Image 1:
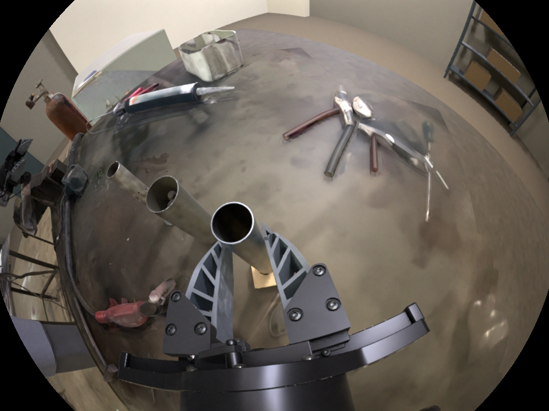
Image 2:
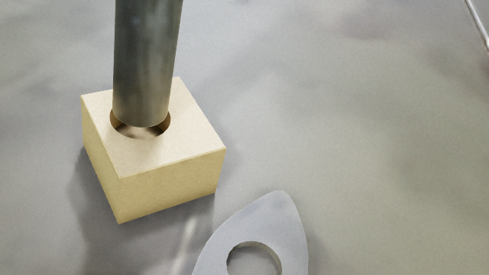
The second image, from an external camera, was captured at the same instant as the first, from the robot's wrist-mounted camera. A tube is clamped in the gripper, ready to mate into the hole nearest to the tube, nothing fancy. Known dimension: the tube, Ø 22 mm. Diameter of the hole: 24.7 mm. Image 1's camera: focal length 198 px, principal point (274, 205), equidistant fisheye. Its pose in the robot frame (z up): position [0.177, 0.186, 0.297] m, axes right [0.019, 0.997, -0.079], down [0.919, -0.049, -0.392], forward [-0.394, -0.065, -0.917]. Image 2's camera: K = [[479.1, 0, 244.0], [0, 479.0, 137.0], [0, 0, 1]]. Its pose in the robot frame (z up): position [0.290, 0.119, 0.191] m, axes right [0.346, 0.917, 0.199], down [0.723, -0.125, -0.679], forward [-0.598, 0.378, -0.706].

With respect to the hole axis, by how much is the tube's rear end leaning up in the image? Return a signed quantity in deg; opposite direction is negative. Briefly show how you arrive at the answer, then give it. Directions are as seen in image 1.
Leading end at (265, 264)
50 mm back along its center line: (259, 258)
If it were straight, that would be at (258, 259)
The difference has a component of 1.2 px up in the image
At about 0.99 px/mm, that's 1.2 / 0.99 = 1.2 mm
Its rear end leans asin(1.2 / 50) = 1° that way, so its leading end points down in the image
Answer: 1
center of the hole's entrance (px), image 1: (265, 265)
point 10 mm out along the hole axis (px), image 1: (264, 264)
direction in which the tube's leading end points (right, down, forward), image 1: [0.06, 0.42, 0.91]
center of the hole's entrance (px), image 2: (140, 117)
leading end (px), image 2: (140, 109)
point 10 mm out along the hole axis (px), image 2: (141, 99)
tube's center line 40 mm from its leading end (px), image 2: (147, 23)
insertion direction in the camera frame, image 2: [-0.20, 0.68, 0.71]
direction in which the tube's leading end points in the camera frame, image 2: [-0.21, 0.70, 0.68]
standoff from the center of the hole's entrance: 4.6 mm
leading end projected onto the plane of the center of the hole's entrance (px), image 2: (139, 117)
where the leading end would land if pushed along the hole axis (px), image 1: (265, 265)
